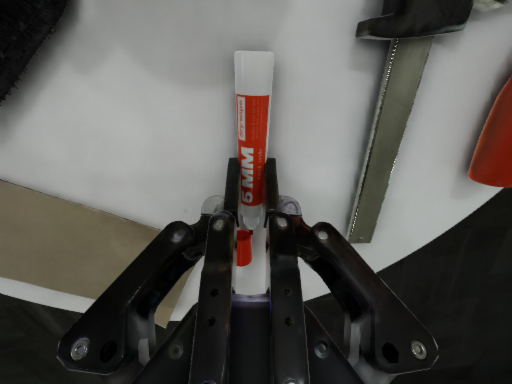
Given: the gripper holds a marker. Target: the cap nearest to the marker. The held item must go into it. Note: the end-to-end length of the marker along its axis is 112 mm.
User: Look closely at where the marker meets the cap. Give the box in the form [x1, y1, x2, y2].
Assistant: [210, 170, 310, 270]
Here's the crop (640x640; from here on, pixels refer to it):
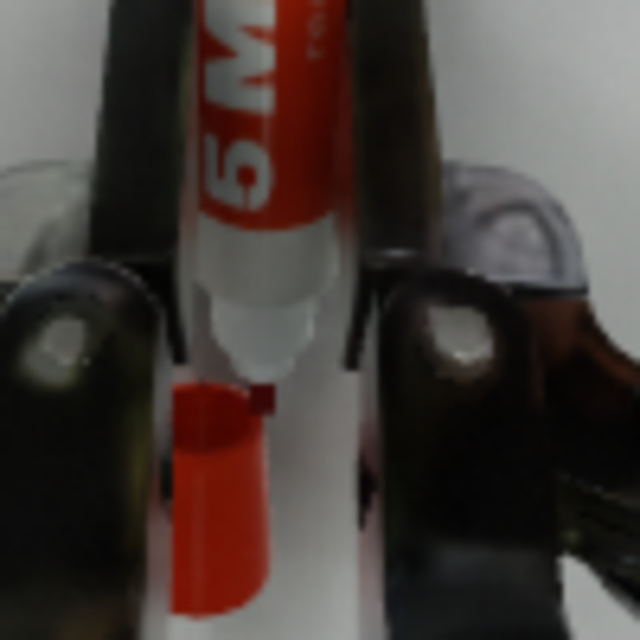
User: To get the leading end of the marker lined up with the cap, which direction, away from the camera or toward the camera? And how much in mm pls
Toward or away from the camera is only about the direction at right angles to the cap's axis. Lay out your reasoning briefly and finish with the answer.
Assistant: Leading end at (261, 404), cap at (201, 418)
Gap along the axis ≈ 3.5 mm
Pushed straight in, it lands at (260, 428)
Its miss has a component of 9.2 px toward the camera
Scale that way ≈ 5.51 px/mm
Offset = 9.2 / 5.51 = 1.7 mm
Answer: away, 1.7 mm
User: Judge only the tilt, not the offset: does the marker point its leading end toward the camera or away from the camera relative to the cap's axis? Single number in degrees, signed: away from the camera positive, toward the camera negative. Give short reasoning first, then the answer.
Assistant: If it were straight, the marker would be seen about 51° from end-on
It's seen about 46° from end-on
Its rear end leans 51 - 46 = 5° toward the camera, so its leading end points away from the camera
Answer: 5
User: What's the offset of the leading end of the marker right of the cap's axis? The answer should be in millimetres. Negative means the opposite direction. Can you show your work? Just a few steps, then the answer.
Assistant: Leading end at (261, 404), cap at (201, 418)
Gap along the axis ≈ 3.5 mm
Pushed straight in, it lands at (260, 428)
Its miss has a component of 59.6 px right
Scale that way ≈ 8.45 px/mm
Offset = 59.6 / 8.45 = 7.1 mm
Answer: 7.1
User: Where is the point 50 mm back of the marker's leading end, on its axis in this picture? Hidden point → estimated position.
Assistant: (268, 24)
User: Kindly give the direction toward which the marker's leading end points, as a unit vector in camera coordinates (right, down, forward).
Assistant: [-0.03, 0.84, 0.54]
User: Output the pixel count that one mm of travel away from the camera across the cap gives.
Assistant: 5.5
